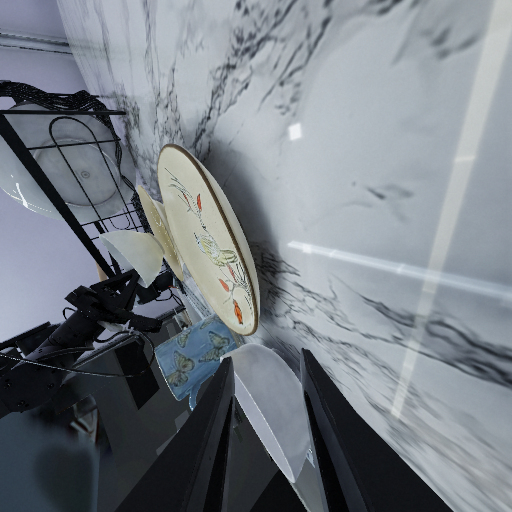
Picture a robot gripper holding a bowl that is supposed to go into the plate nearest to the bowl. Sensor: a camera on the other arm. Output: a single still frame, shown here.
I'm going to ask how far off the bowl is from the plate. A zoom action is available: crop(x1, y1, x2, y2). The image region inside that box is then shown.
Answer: crop(40, 140, 220, 320)
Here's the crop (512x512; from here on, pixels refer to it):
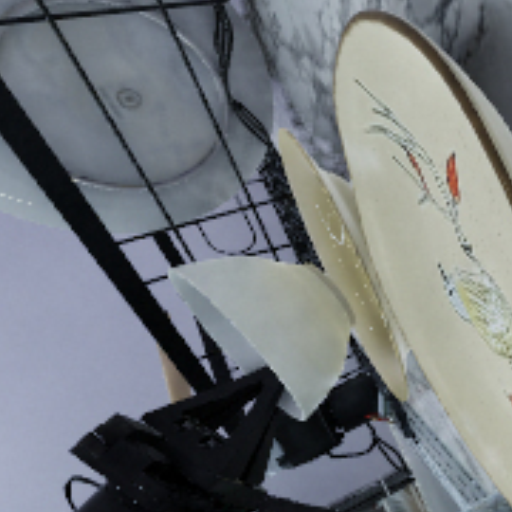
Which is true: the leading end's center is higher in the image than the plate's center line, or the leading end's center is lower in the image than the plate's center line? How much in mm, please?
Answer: 10 mm lower
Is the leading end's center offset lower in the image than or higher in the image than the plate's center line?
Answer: lower
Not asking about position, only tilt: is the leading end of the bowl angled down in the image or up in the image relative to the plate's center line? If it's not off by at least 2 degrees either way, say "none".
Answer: up
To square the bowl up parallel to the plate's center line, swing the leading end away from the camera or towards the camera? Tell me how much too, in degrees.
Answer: 12 degrees towards
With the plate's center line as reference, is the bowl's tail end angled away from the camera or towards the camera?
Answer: towards
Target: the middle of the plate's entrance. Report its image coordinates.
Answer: (342, 276)
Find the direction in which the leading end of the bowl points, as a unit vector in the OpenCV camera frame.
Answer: [0.58, -0.57, 0.58]
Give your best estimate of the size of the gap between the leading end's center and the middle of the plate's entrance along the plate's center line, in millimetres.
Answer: 12
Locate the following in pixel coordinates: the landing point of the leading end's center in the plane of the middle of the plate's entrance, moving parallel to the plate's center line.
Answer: (348, 289)
